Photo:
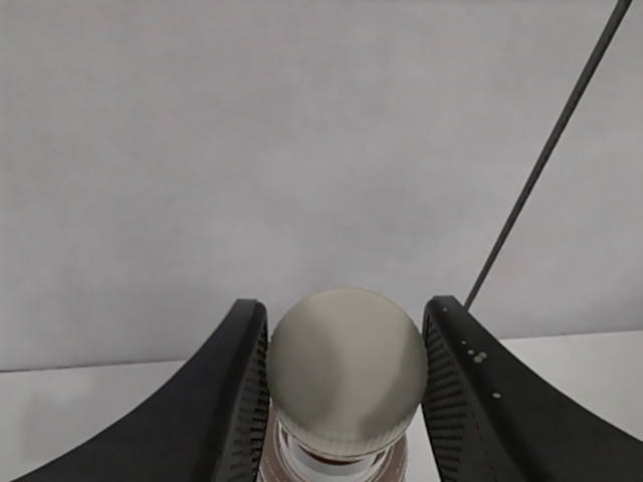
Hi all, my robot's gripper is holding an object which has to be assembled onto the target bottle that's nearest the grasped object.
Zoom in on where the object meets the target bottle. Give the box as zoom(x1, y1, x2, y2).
zoom(230, 192, 520, 482)
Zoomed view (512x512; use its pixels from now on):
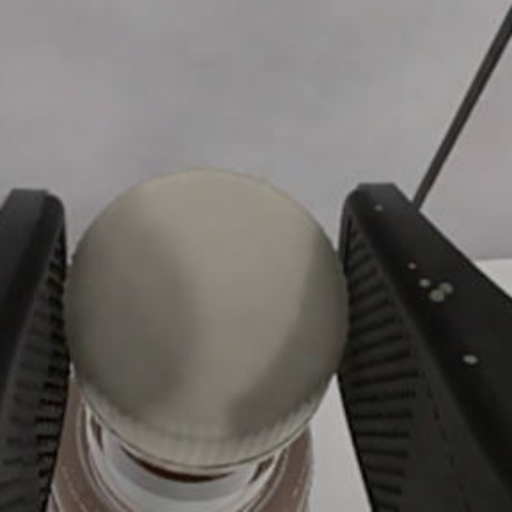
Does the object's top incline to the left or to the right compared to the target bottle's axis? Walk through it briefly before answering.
Leading end at (202, 336)
10 mm back along its center line: (204, 309)
If it were straight, that would be at (207, 306)
The difference has a component of 2.7 px to the left
At about 8.93 px/mm, that's 2.7 / 8.93 = 0.3 mm
Its top leans asin(0.3 / 10) = 2° that way, so its leading end points to the right
So: Left
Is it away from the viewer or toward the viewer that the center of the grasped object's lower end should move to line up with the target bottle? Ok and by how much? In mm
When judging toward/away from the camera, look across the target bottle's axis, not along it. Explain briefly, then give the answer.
Leading end at (202, 336), target bottle at (190, 391)
Gap along the axis ≈ 3.3 mm
Pushed straight on, it lands at (200, 346)
Its miss has a component of 46.2 px away from the viewer
Scale that way ≈ 8.06 px/mm
Offset = 46.2 / 8.06 = 5.7 mm
So: Toward, 5.7 mm
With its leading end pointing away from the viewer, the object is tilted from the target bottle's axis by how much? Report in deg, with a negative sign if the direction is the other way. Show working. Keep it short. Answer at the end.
If it were straight, the object would be seen about 20° from end-on
It's seen about 18° from end-on
Its top leans 20 - 18 = 2° toward the viewer, so its leading end points away from the viewer
So: 2
